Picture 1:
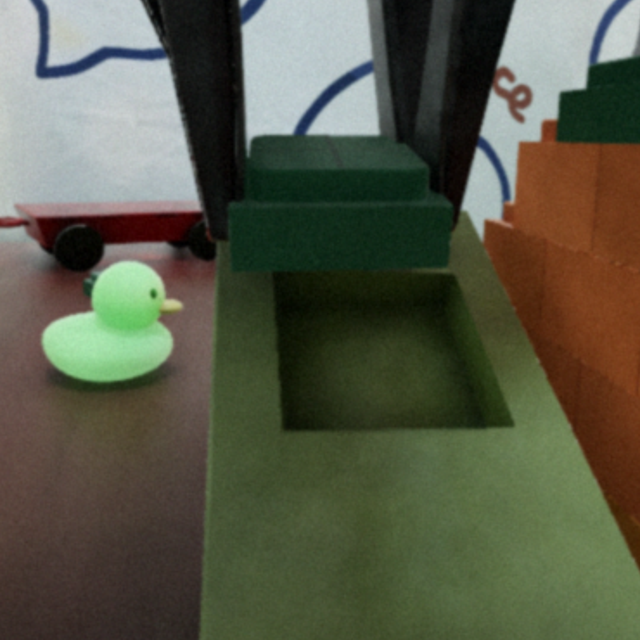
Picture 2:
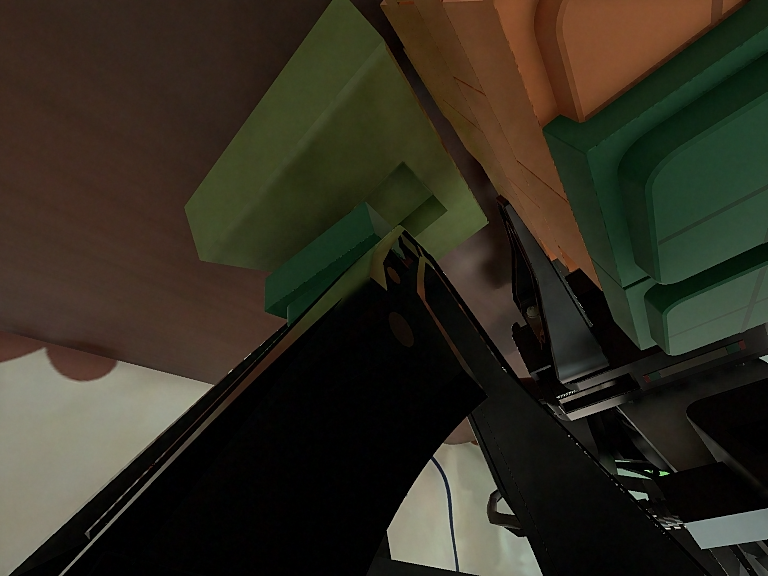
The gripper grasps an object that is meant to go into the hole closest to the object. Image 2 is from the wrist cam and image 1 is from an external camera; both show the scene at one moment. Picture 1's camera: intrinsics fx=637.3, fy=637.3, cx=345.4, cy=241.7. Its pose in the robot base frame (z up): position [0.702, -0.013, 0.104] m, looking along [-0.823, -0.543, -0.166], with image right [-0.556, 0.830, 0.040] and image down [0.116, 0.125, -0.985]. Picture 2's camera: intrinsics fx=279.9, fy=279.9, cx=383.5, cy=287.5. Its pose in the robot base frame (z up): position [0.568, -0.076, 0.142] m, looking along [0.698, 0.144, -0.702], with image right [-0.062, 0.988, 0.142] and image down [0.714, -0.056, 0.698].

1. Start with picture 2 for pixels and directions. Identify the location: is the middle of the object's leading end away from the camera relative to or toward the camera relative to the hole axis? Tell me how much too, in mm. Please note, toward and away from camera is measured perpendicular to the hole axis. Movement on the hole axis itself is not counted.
8.6 mm toward

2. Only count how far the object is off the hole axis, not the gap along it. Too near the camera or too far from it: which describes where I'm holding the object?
Too near the camera.

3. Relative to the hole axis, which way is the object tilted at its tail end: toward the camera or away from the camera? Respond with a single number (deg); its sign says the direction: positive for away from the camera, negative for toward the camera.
-15

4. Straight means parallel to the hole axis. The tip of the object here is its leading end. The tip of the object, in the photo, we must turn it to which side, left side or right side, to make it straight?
left

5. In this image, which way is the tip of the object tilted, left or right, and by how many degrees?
Right, 11 degrees
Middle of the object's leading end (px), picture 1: x=331, y=233
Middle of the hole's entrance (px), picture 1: x=382, y=339
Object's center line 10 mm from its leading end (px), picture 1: x=332, y=174
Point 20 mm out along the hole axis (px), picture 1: x=408, y=244
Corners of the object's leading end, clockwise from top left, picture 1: x=238, y=206, x=405, y=205, x=449, y=268, x=230, y=272
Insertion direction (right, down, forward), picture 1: [-0.16, 0.78, 0.60]
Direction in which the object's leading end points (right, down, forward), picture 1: [-0.03, 0.94, 0.34]
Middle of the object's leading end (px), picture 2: x=355, y=272
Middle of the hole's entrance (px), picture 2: x=383, y=230
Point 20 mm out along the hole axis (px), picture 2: x=416, y=284
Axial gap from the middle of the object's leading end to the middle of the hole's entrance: 11.7 mm
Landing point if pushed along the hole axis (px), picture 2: x=337, y=238
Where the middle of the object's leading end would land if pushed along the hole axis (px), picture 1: x=321, y=286

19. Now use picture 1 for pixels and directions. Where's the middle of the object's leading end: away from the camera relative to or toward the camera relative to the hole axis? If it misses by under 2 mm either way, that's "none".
Away

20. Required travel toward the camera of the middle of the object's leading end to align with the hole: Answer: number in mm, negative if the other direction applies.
9.5
